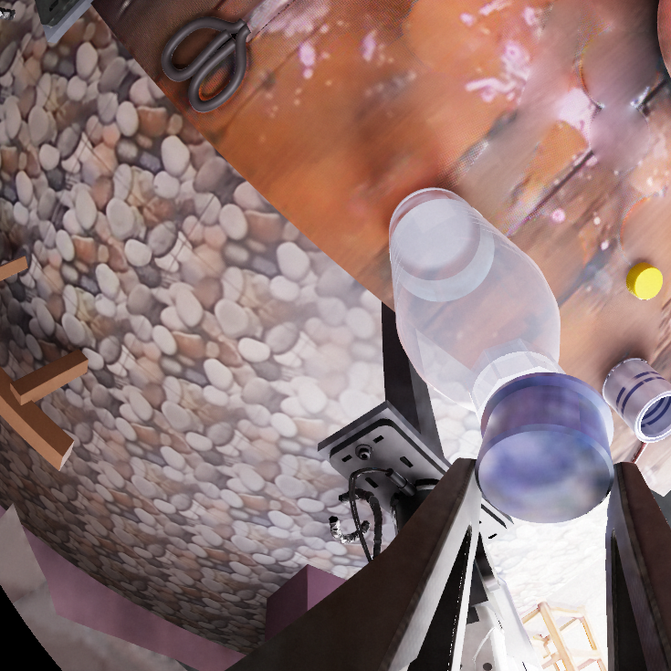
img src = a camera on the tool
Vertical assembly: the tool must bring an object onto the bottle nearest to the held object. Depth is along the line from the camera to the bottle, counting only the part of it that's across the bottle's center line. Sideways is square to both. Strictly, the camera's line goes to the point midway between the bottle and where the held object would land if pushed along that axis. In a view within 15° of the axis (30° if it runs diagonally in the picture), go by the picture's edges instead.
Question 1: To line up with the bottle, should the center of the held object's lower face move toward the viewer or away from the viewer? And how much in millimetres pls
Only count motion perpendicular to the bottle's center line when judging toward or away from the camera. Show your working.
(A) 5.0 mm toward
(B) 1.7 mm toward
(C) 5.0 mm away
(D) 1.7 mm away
Leading end at [547, 428], bottle at [528, 411]
Gap along the axis ≈ 7.3 mm
Pushed straight on, it lands at [537, 412]
Its miss has a component of 4.8 px away from the viewer
Scale that way ≈ 2.85 px/mm
Offset = 4.8 / 2.85 = 1.7 mm
So: B

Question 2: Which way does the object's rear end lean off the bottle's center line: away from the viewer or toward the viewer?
toward

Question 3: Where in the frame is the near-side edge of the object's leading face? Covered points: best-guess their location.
[521, 375]
